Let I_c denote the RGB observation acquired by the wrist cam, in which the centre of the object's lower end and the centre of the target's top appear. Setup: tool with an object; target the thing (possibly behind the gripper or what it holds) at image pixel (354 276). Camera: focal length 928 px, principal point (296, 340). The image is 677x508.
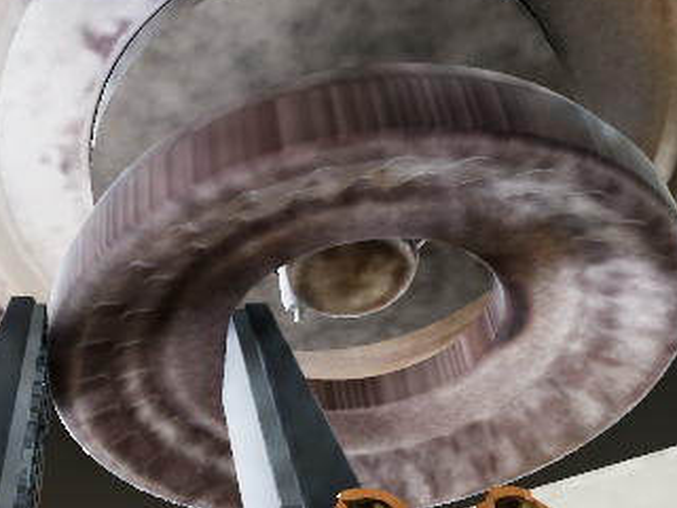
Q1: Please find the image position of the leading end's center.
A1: (360, 302)
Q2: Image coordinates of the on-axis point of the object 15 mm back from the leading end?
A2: (371, 362)
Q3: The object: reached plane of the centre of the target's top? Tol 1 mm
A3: no
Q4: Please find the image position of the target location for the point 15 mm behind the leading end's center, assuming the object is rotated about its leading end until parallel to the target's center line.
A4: (371, 358)
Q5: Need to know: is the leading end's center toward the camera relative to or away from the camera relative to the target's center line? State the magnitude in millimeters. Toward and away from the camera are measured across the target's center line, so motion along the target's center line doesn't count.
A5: toward, 2.5 mm
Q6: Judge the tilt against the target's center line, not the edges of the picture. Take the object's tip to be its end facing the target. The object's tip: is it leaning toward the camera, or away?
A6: toward
